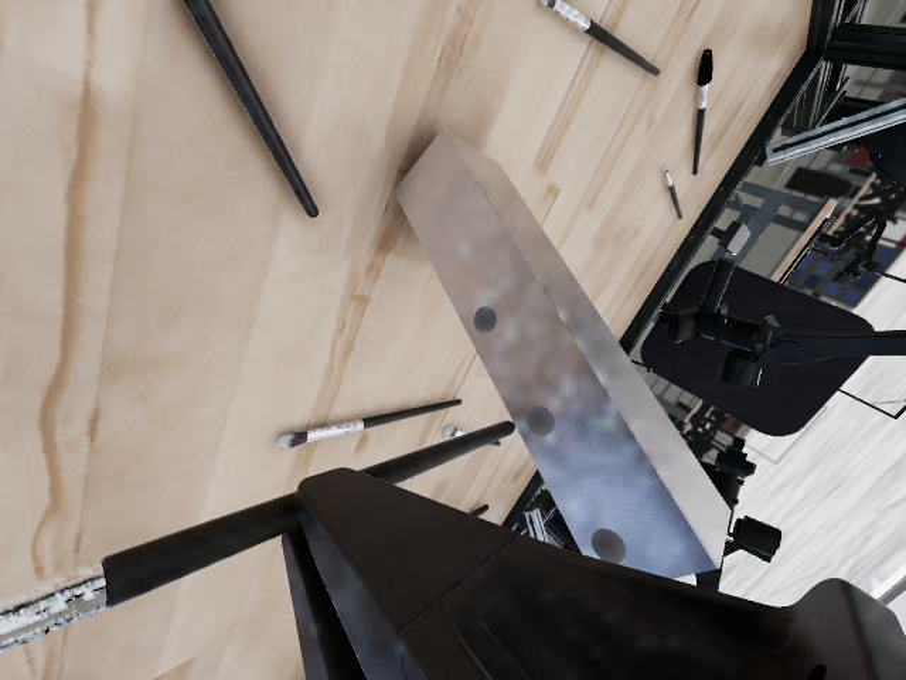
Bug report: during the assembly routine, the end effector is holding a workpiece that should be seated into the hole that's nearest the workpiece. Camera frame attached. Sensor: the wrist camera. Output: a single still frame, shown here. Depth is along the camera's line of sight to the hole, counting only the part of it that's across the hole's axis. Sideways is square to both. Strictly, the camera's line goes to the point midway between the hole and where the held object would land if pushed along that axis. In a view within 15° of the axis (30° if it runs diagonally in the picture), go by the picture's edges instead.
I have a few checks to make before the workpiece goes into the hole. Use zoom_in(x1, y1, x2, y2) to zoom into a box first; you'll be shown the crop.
zoom_in(430, 340, 580, 490)
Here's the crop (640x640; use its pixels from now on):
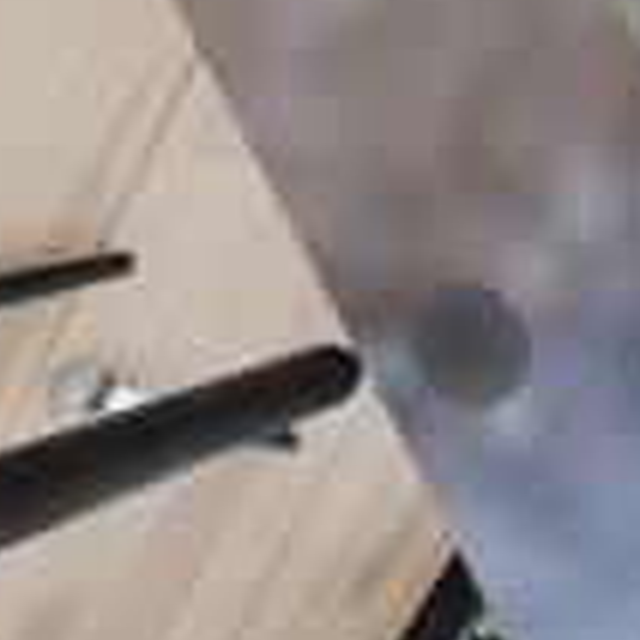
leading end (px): [346, 367]
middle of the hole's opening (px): [468, 345]
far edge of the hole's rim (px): [415, 364]
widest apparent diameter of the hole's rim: 135 px
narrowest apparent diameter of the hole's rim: 114 px
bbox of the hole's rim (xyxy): [410, 280, 528, 411]
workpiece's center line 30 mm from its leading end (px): [117, 456]
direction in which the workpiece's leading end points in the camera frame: [0.62, -0.02, 0.78]
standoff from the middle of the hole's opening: 3.0 mm
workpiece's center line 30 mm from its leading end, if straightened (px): [115, 447]
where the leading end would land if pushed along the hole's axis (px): [365, 360]
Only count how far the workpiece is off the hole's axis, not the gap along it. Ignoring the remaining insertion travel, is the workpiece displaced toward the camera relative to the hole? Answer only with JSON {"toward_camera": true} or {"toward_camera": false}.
{"toward_camera": false}
